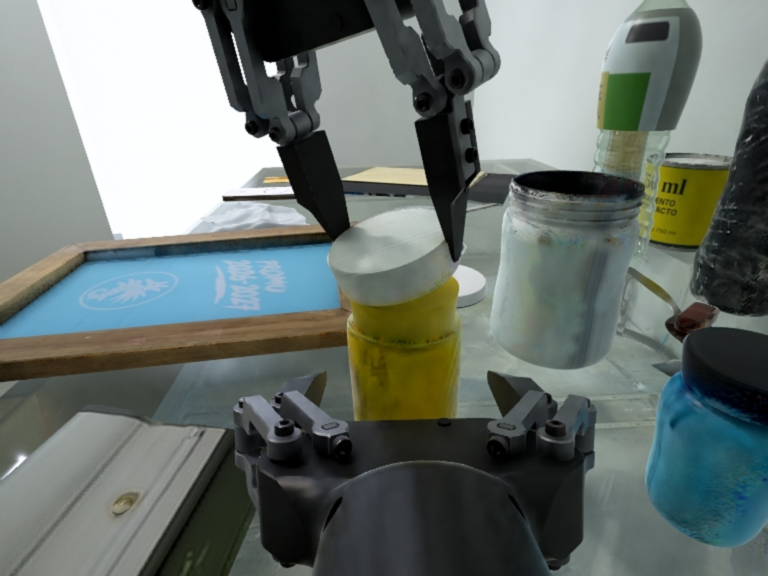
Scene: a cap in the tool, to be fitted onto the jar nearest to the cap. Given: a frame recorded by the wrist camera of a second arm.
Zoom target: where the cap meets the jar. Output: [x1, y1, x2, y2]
[240, 130, 500, 390]
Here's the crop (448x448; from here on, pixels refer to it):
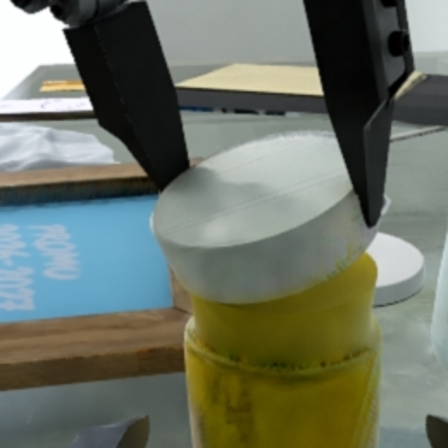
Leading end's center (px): (274, 236)
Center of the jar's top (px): (281, 267)
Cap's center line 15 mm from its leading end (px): (258, 188)
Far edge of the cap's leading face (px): (270, 187)
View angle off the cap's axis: 59°
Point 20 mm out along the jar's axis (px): (281, 200)
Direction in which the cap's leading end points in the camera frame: [0.29, 0.79, 0.54]
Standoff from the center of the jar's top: 11.2 mm
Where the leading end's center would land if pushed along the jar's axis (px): (274, 273)
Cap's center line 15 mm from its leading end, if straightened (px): (273, 183)
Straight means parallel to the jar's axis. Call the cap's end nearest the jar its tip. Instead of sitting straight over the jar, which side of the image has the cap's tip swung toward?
Right
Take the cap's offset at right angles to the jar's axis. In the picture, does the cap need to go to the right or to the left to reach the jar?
It needs to go to the right.
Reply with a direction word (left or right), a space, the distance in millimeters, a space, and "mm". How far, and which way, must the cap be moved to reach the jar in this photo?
right 1.9 mm
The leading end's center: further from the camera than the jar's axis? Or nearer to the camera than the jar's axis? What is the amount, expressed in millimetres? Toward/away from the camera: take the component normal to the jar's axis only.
Nearer, 4.0 mm
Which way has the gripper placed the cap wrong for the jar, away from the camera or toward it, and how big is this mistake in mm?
Toward the camera, 4.0 mm.
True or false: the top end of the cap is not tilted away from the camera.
True
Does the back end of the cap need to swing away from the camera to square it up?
Yes
